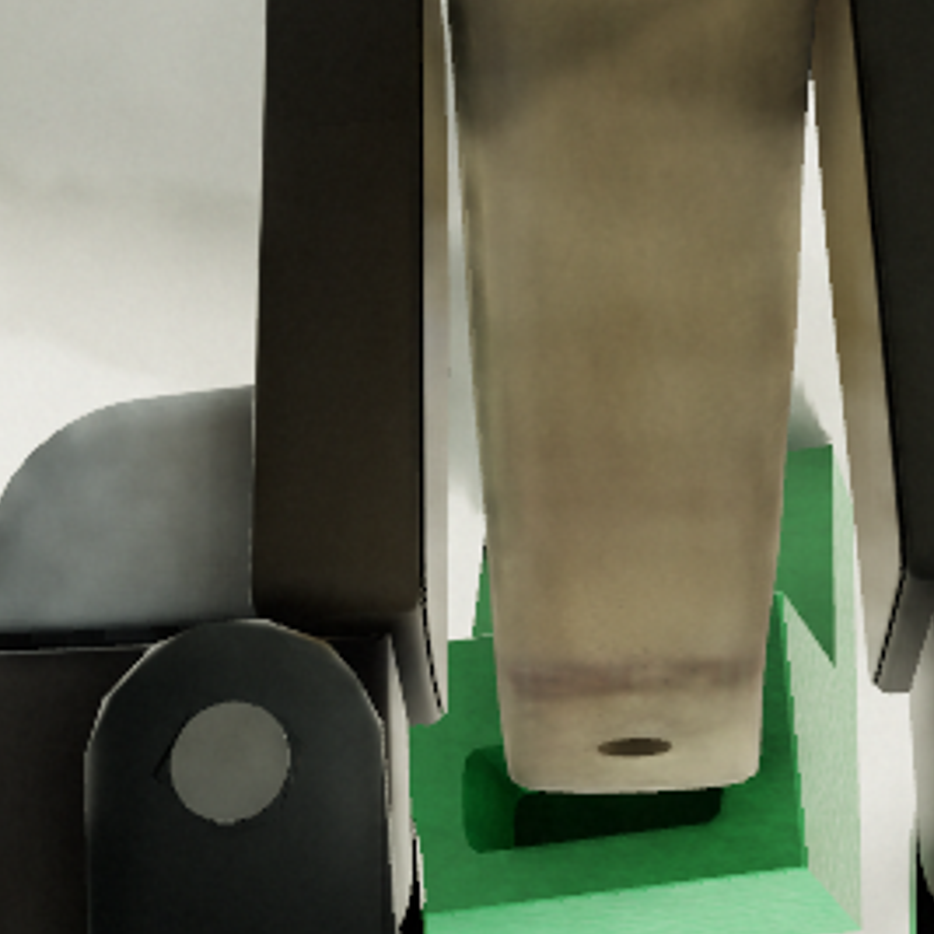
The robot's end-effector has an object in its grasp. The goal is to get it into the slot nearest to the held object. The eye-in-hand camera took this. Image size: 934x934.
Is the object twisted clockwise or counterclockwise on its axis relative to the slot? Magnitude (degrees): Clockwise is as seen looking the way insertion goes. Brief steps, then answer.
Across its leading end, its midline runs from [548, 755] to [724, 749]
Matched to the slot, that would run from [548, 758] to [723, 747]
So it's rolled about 2° clockwise
Answer: Clockwise, 2°

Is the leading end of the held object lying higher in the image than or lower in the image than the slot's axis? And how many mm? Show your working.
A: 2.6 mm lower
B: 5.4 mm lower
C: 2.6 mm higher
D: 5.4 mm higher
Leading end at [636, 752], slot at [590, 784]
Gap along the axis ≈ 1.1 mm
Pushed straight in, it lands at [639, 755]
Its miss has a component of 25.5 px up in the image
Scale that way ≈ 9.79 px/mm
Offset = 25.5 / 9.79 = 2.6 mm
Answer: C

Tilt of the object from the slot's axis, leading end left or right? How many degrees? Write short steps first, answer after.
Leading end at [636, 752]
50 mm back along its center line: [635, 606]
If it were straight, that would be at [487, 597]
The difference has a component of 144.0 px right
At about 11.07 px/mm, that's 144.0 / 11.07 = 13.0 mm
Its back end leans asin(13.0 / 50) = 15° that way, so its leading end points left
Answer: Left, 15°

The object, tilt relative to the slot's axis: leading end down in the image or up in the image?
Up

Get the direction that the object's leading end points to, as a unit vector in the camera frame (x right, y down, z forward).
[0.02, 0.51, 0.86]
